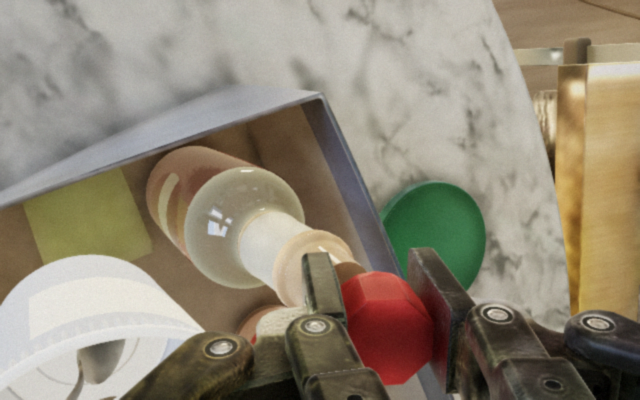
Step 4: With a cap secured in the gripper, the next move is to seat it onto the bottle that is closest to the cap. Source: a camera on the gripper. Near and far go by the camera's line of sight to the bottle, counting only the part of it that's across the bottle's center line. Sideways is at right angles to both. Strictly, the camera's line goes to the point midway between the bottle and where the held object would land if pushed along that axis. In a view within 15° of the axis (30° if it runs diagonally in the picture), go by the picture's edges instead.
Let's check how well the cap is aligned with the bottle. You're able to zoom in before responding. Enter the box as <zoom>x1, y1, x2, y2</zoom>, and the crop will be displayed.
<zoom>270, 210, 460, 400</zoom>
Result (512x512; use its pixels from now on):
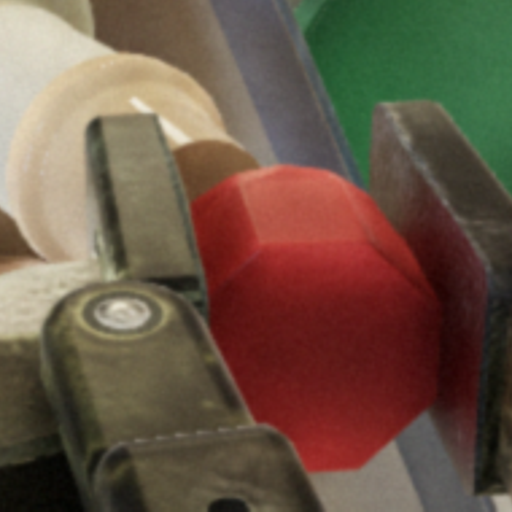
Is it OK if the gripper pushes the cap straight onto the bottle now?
No. Swing the cap's rear end 18° toward the top of the picture and 10° further from the camera, pivoting on its leading end. Then slide it straight on.
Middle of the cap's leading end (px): (278, 278)
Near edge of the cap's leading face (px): (184, 209)
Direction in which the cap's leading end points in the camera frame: [-0.11, -0.32, 0.94]
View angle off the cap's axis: 31°
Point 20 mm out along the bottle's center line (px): (299, 286)
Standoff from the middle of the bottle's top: 16.2 mm
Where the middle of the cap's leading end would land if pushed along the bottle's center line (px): (200, 227)
